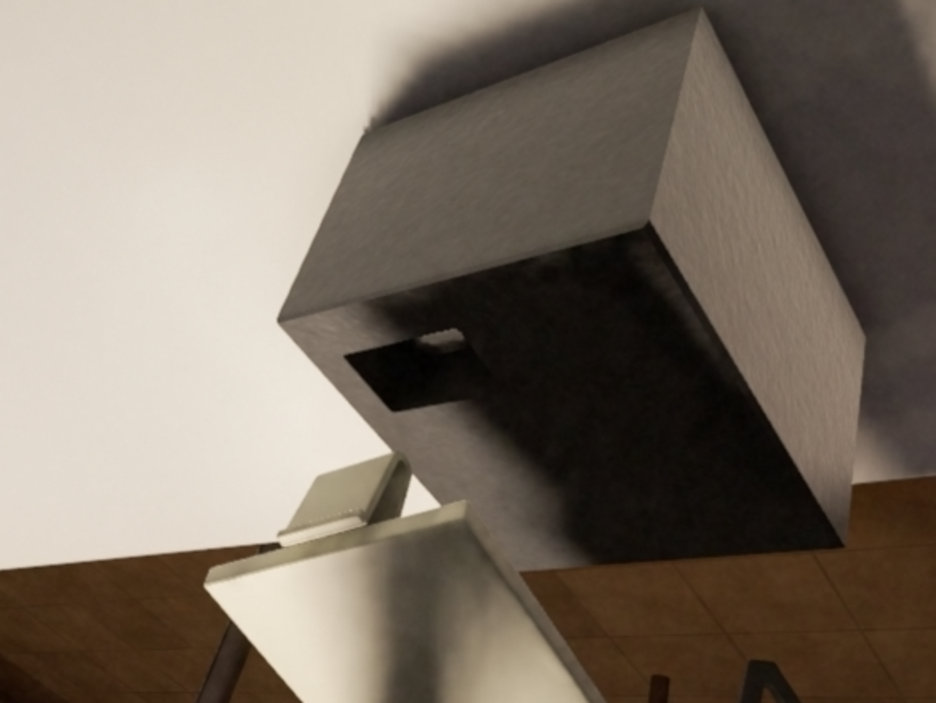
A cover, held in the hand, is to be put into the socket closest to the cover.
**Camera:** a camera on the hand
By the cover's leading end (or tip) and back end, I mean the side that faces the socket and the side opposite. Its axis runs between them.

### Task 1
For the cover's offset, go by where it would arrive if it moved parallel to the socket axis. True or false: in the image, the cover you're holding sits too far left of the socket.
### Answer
True
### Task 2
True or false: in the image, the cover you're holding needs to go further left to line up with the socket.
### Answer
False
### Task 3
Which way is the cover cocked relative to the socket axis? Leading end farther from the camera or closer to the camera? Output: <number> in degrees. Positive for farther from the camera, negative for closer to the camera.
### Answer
14
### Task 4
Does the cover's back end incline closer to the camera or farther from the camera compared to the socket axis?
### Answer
Closer
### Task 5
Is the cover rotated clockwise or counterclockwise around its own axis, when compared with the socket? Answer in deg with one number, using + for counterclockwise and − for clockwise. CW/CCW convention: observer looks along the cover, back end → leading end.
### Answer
0
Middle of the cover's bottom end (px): (366, 468)
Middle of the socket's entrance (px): (422, 373)
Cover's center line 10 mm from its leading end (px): (339, 540)
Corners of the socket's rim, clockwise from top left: (340, 355), (457, 328), (507, 392), (391, 413)
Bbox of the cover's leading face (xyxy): [318, 442, 416, 492]
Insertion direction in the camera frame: [0.32, -0.78, 0.55]
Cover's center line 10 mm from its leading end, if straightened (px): (334, 554)
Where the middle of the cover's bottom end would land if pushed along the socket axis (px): (405, 364)
